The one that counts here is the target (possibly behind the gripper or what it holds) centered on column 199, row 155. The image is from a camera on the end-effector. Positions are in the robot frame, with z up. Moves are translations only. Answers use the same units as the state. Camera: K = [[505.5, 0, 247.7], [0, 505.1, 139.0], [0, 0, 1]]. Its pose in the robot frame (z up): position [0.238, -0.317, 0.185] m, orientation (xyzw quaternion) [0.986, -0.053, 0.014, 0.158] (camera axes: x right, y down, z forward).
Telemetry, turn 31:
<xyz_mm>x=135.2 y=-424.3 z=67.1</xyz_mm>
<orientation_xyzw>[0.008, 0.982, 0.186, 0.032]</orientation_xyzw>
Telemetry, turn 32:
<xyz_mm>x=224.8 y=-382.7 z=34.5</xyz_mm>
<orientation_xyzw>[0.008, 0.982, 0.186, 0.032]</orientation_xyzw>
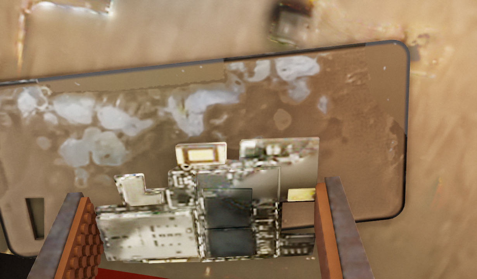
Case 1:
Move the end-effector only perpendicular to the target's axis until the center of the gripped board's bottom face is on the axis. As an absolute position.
x=221.2 y=-381.3 z=34.5
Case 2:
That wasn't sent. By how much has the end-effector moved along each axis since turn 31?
x=89.6 y=41.6 z=-32.6
